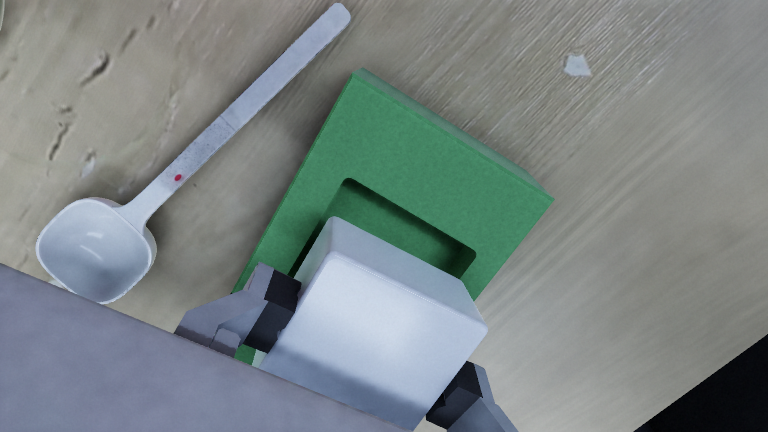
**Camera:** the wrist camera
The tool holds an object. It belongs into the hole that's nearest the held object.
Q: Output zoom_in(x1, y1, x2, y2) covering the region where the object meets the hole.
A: zoom_in(230, 22, 640, 432)
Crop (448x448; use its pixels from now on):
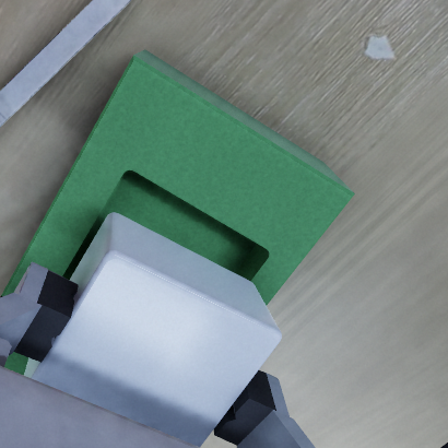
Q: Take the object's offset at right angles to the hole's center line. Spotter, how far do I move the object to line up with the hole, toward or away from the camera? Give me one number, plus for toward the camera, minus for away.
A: +9 mm
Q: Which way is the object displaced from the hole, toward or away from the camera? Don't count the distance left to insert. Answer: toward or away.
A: away
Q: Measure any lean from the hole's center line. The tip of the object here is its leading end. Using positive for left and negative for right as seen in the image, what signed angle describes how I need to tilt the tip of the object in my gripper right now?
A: -8°
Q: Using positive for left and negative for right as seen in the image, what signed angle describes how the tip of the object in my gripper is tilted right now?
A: 8°
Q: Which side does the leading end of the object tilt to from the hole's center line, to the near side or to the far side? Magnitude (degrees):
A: far side, 1°
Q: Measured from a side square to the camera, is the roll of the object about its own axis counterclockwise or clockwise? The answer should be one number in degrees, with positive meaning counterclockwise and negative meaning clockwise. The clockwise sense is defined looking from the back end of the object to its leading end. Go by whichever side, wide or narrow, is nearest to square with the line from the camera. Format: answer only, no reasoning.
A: -35
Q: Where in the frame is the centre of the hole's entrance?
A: (158, 275)
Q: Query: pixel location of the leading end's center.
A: (144, 315)
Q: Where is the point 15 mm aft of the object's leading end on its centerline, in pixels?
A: (146, 341)
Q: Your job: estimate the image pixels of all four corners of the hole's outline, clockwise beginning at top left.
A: (127, 167), (272, 252), (184, 368), (49, 297)
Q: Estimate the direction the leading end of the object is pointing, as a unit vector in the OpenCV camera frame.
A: [-0.10, -0.35, 0.93]
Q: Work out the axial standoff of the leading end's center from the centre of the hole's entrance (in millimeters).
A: 12 mm
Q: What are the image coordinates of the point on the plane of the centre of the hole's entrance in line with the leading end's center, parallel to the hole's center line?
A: (147, 296)
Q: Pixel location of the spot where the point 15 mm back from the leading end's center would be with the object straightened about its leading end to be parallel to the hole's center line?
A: (139, 341)
